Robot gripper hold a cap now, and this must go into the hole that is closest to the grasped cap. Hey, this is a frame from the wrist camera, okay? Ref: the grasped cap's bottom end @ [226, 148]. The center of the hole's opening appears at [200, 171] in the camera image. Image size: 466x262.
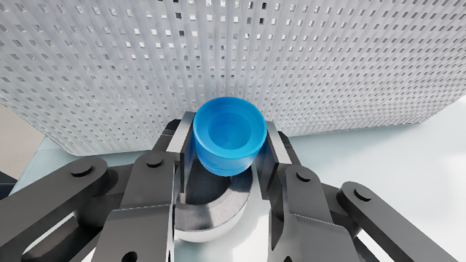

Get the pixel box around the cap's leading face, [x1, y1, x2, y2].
[196, 124, 254, 177]

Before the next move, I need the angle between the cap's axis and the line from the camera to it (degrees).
27.4

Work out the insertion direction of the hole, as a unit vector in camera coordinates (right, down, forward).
[-0.07, 0.64, 0.77]

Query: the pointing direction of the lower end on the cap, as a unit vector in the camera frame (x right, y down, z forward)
[-0.12, 0.54, 0.84]

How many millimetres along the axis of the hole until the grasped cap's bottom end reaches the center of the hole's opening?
3 mm

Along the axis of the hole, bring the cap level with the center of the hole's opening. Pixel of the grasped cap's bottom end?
[226, 151]

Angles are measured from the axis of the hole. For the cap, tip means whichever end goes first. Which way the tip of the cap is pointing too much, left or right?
It points too much to the left.

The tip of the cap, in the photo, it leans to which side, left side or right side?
left

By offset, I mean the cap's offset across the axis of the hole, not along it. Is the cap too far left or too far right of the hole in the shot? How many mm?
Right, 15 mm

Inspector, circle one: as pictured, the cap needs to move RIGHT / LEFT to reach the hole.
Left

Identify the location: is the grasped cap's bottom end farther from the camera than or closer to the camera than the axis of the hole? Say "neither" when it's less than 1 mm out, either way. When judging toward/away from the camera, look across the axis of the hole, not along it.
Farther

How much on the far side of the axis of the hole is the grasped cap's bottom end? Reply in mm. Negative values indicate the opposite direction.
12

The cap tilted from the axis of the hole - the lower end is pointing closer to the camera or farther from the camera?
Farther

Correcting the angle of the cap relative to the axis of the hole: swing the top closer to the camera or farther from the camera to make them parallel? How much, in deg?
7.2° farther
